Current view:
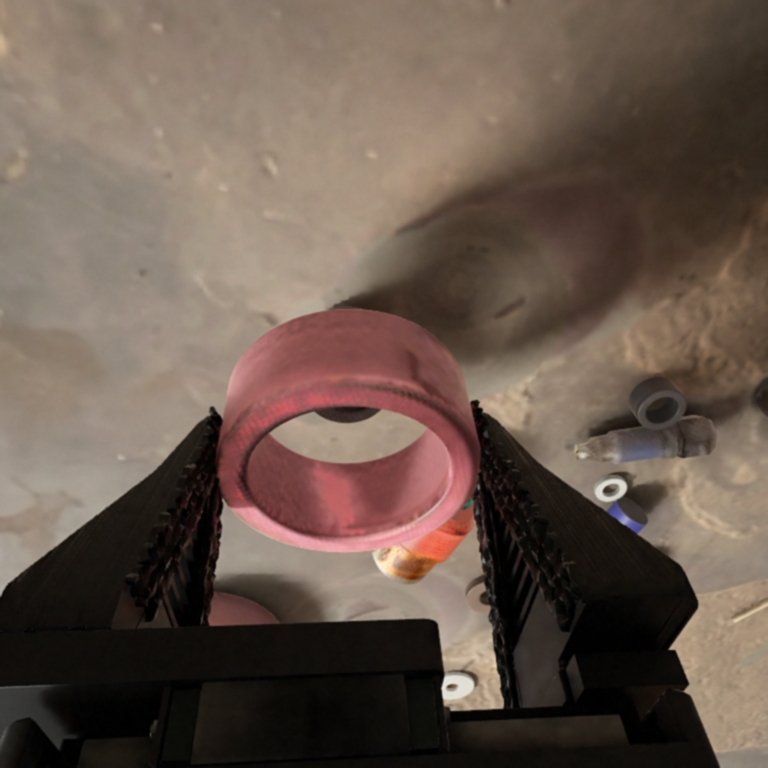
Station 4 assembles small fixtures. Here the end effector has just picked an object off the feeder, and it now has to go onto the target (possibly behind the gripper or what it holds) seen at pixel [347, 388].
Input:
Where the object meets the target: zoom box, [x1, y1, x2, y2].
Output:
[170, 150, 550, 530]
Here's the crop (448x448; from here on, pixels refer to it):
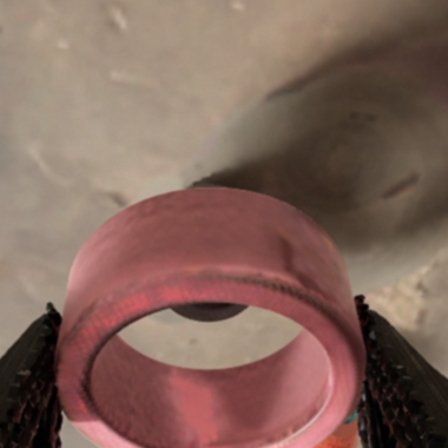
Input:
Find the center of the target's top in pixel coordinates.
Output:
(208, 281)
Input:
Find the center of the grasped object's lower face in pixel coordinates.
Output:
(210, 298)
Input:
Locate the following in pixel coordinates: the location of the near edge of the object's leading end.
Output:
(208, 185)
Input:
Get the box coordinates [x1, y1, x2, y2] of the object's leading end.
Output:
[69, 185, 347, 386]
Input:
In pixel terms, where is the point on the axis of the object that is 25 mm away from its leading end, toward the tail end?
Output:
(212, 375)
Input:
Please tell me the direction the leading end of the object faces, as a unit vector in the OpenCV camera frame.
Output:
[-0.06, -0.68, 0.73]
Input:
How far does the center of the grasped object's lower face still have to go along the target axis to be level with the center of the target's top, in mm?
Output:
7.7 mm
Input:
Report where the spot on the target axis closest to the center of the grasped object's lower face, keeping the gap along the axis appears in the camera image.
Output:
(209, 298)
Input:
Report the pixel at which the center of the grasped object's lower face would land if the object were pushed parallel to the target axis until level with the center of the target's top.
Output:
(210, 281)
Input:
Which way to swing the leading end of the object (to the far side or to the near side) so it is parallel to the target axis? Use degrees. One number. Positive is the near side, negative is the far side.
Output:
-9
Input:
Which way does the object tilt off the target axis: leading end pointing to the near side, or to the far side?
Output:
Near side
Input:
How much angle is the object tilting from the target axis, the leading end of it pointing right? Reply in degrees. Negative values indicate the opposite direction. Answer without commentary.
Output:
0
